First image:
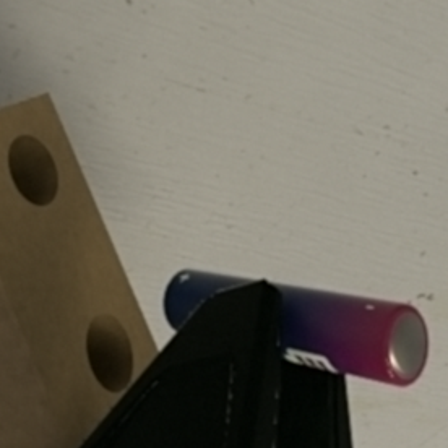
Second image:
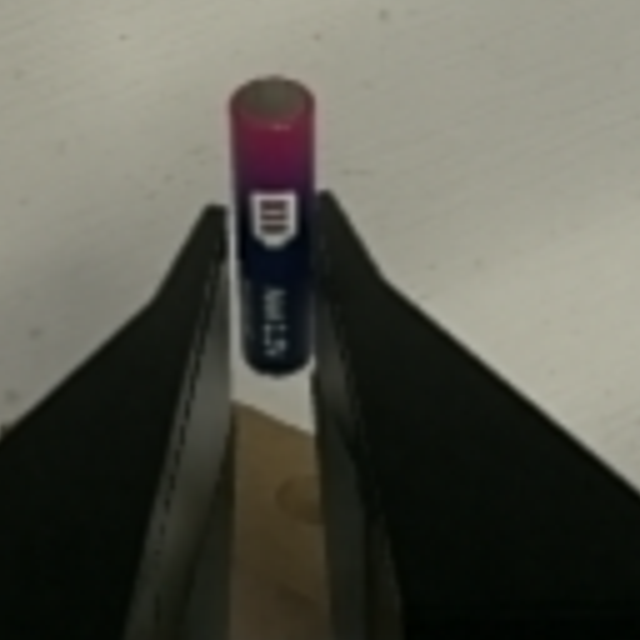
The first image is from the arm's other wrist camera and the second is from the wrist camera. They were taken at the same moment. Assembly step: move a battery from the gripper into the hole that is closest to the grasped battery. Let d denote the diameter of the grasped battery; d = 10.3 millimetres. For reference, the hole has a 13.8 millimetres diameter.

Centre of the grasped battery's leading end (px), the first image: (179, 299)
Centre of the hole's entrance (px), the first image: (110, 352)
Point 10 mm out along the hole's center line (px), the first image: (154, 338)
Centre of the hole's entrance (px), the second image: (323, 499)
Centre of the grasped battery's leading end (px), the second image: (278, 356)
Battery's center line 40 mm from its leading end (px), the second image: (272, 130)
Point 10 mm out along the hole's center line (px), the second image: (329, 434)
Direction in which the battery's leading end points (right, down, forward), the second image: [0.02, 0.79, 0.62]
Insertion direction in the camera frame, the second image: [-0.07, 0.98, 0.21]
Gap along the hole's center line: 2.08 cm
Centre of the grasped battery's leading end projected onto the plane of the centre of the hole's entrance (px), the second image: (268, 493)
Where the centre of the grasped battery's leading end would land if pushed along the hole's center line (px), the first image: (83, 329)

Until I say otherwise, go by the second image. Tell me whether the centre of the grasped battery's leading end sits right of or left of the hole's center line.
Left

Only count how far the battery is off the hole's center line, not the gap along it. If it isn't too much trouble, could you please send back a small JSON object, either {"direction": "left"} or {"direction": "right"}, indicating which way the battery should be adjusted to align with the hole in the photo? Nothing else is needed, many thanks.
{"direction": "right"}

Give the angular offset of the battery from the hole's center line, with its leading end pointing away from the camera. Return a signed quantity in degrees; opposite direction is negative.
+26

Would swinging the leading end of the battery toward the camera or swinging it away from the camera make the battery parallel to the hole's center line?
Toward

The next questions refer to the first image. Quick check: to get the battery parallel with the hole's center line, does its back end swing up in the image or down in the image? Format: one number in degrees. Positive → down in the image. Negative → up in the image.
-18

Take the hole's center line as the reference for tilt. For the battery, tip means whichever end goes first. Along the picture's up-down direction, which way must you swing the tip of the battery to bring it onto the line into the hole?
Downward

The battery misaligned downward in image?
No

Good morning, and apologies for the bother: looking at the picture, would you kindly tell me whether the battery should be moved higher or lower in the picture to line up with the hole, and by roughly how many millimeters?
Lower, by 5.0 mm

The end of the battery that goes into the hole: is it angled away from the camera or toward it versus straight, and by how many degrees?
Away from the camera, 20°
